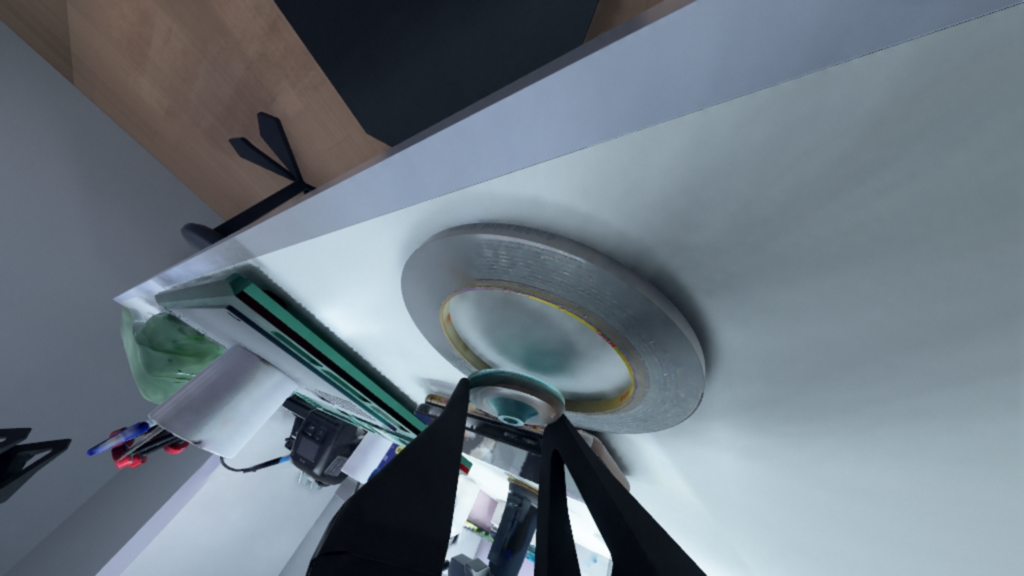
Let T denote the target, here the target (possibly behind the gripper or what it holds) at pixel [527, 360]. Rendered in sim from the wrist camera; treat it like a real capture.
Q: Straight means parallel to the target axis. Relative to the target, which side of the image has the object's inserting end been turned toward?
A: Left
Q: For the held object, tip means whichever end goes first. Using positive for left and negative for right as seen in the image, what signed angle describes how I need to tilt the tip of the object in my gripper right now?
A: -11°
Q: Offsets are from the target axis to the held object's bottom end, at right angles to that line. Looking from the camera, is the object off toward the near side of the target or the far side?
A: Far side
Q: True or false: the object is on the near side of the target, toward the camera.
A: False
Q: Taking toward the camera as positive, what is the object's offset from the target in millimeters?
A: -17.9 mm
